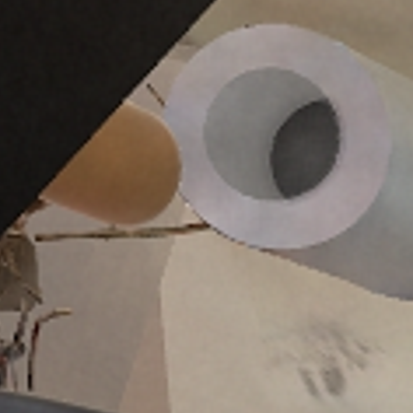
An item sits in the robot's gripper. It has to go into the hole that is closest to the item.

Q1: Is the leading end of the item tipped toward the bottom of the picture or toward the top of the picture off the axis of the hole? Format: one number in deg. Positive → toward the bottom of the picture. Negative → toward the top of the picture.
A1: 2
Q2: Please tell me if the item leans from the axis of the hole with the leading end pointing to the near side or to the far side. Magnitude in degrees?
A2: near side, 2 deg
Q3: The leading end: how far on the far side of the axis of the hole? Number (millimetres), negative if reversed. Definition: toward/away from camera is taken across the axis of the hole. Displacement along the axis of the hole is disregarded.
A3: 3.0
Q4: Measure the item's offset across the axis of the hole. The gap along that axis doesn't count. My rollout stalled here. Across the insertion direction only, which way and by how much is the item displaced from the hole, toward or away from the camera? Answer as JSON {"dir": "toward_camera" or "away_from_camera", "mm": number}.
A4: {"dir": "away_from_camera", "mm": 3.0}
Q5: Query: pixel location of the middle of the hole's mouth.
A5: (269, 133)
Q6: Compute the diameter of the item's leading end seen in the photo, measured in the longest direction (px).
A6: 113 px
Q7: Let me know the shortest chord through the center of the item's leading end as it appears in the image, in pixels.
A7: 103 px
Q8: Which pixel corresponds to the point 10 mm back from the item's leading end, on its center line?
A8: (101, 155)
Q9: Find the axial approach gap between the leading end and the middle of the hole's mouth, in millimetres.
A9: 33.5 mm
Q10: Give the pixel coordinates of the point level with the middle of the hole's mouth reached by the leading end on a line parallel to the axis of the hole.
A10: (228, 204)
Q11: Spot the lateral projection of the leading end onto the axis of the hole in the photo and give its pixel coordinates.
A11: (176, 93)
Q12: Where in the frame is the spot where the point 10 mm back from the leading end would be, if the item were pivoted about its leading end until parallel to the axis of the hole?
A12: (102, 158)
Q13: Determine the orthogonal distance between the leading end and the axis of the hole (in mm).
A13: 16.3 mm
